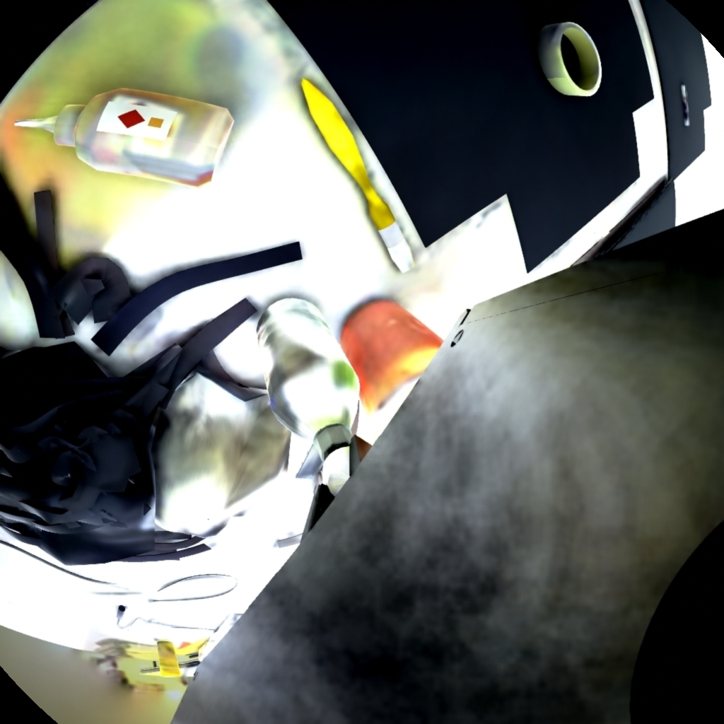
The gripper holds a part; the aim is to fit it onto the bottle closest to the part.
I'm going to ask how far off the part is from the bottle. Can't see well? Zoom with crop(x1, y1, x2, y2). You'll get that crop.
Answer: crop(290, 420, 390, 520)
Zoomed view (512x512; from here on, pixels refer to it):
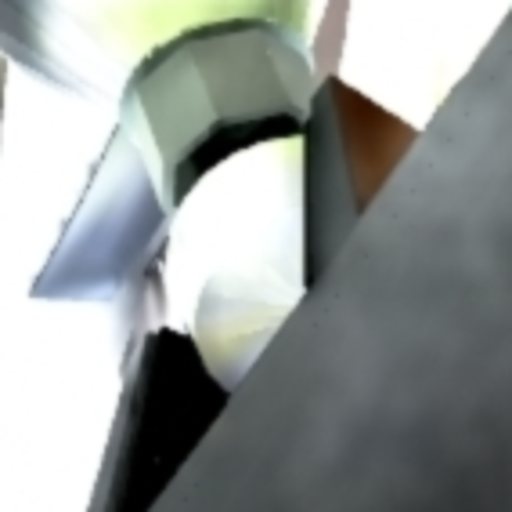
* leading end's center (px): [283, 236]
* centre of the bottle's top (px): [251, 170]
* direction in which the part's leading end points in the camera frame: [-0.29, -0.22, 0.93]
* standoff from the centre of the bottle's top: 10.8 mm
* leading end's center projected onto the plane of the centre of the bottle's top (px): [254, 168]
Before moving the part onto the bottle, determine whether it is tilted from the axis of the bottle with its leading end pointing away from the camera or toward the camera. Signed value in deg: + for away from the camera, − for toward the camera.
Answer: 22
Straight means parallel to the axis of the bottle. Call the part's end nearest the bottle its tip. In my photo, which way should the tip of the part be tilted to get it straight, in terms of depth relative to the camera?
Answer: Toward the camera
